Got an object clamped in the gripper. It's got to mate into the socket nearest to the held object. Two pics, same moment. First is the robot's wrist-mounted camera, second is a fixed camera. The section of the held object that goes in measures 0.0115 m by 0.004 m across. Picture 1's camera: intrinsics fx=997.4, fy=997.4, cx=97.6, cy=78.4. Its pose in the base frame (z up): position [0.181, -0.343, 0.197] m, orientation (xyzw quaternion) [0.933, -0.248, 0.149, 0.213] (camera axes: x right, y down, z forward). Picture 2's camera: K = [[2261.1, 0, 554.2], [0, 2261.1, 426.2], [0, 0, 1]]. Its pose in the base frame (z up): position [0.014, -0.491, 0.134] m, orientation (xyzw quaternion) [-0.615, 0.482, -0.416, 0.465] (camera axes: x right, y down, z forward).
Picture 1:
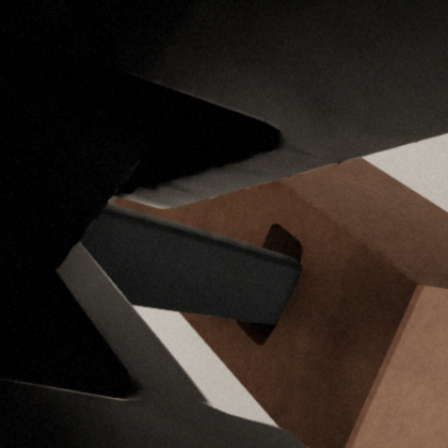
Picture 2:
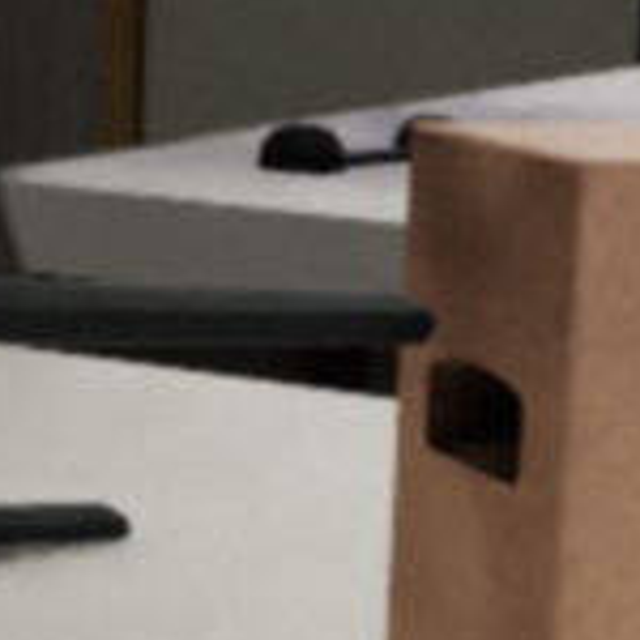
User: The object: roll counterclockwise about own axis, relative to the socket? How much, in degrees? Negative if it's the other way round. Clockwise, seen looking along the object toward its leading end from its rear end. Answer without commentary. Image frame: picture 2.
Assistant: -1
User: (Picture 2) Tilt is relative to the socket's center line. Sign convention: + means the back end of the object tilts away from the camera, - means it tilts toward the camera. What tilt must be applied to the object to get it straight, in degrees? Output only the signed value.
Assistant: -3
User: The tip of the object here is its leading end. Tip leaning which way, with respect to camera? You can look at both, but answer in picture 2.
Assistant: Toward the camera.
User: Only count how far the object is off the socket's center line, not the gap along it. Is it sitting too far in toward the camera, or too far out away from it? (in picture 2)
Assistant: Too far out away from it
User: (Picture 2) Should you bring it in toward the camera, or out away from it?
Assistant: In toward the camera
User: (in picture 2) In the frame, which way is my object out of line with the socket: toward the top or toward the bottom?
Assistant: top
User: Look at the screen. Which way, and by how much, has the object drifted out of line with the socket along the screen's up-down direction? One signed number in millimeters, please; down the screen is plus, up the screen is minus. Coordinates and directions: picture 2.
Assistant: -9.5 mm
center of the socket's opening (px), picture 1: (269, 285)
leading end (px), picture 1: (288, 292)
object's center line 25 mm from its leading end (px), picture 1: (146, 262)
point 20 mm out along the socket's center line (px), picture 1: (158, 269)
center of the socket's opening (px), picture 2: (472, 415)
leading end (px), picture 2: (418, 315)
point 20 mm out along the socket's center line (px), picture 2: (274, 430)
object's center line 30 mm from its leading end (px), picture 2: (98, 308)
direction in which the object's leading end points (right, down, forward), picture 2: [0.88, 0.00, 0.48]
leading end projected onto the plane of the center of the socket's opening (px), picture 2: (459, 313)
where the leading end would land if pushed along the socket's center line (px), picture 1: (312, 296)
